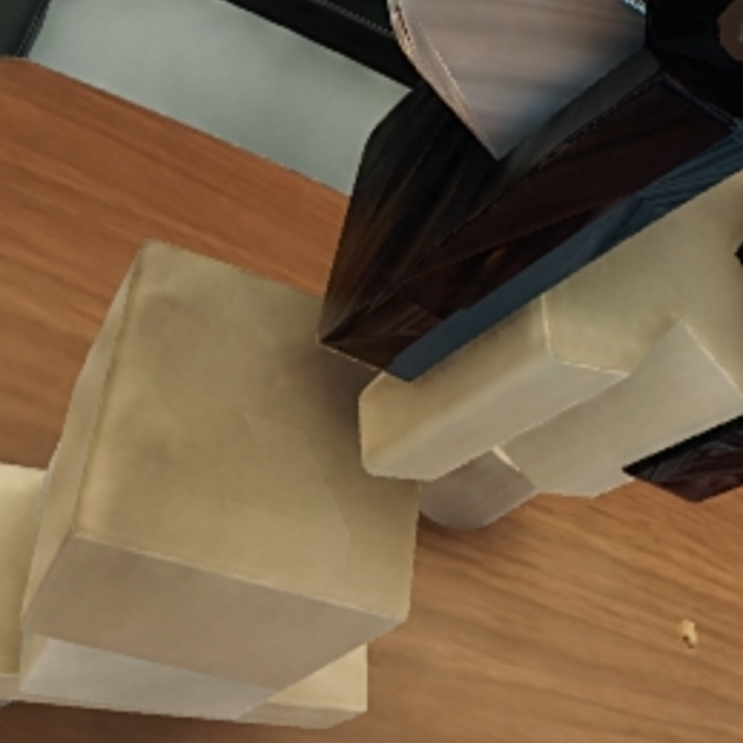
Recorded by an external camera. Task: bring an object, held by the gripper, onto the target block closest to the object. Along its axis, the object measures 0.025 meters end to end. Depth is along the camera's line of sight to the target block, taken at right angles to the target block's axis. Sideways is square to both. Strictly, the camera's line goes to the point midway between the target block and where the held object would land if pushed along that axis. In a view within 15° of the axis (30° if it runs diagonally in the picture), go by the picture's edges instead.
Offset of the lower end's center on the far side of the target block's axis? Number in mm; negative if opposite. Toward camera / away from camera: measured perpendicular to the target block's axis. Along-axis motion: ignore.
15
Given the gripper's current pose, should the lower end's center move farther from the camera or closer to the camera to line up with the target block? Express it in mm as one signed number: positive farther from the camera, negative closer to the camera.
-15
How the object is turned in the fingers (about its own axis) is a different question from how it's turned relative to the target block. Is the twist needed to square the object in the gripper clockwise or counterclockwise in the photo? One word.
clockwise
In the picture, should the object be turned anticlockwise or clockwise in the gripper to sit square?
clockwise
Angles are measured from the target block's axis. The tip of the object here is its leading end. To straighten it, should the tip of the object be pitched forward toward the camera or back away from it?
The tip should be pitched forward toward the camera.
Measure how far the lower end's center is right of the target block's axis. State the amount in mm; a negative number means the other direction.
8
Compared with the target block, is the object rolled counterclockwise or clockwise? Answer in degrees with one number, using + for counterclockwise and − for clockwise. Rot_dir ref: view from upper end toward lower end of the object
13
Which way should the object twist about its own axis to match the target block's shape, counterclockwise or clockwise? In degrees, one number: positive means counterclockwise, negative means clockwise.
-13
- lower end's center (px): [476, 356]
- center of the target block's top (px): [273, 421]
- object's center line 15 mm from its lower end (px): [582, 286]
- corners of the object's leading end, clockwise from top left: [349, 210], [570, 262], [596, 499], [360, 475]
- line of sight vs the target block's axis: 33°
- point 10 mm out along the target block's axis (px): [319, 367]
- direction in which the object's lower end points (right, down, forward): [-0.55, 0.18, 0.82]
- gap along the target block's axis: 7 mm
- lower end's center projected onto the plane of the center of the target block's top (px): [436, 391]
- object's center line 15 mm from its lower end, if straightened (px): [575, 270]
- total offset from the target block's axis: 17 mm
